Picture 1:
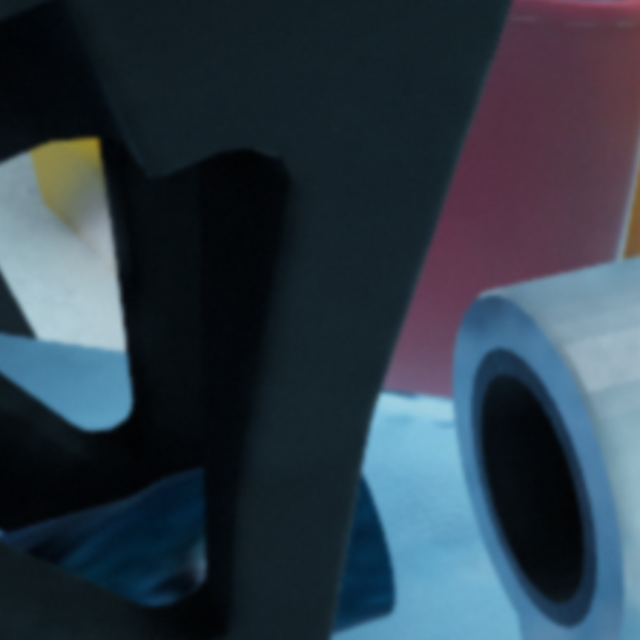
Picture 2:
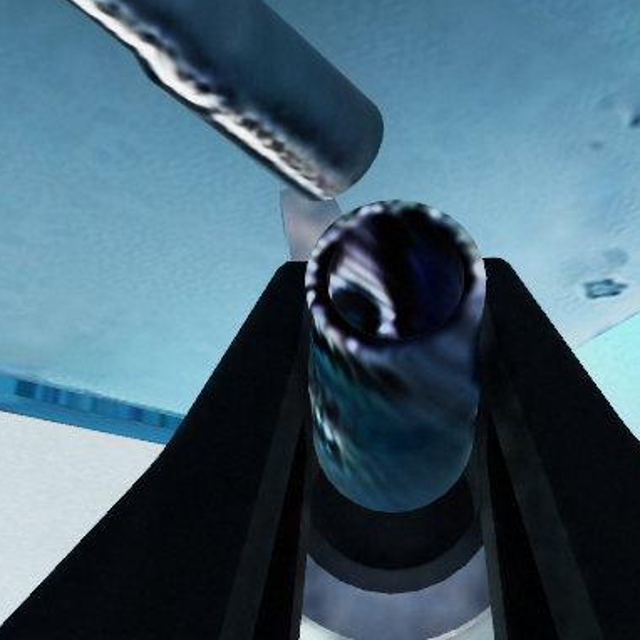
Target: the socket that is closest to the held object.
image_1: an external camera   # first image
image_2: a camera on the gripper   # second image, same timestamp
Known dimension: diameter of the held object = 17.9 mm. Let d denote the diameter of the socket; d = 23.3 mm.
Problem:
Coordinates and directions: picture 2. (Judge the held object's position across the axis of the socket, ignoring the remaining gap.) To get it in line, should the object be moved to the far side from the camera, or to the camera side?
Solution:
To the far side from the camera, 2.3 mm.
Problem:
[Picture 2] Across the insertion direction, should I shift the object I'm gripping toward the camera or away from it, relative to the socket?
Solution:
I should shift it away from the camera.
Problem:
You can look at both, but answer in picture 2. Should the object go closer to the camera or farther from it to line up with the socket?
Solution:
Farther
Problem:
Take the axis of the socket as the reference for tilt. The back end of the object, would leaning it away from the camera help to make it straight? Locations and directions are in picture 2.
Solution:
No
